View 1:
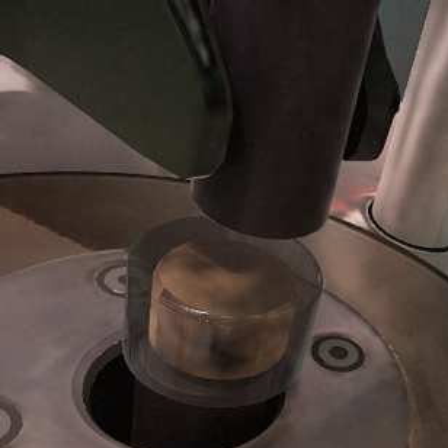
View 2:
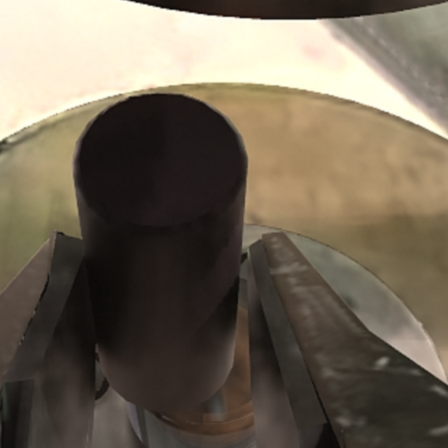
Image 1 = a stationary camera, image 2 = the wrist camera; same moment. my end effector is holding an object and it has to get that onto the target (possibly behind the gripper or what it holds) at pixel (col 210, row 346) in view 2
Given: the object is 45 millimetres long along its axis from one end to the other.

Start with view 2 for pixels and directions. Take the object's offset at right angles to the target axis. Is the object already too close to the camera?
Yes

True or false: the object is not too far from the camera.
True

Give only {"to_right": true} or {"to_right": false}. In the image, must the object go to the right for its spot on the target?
{"to_right": true}
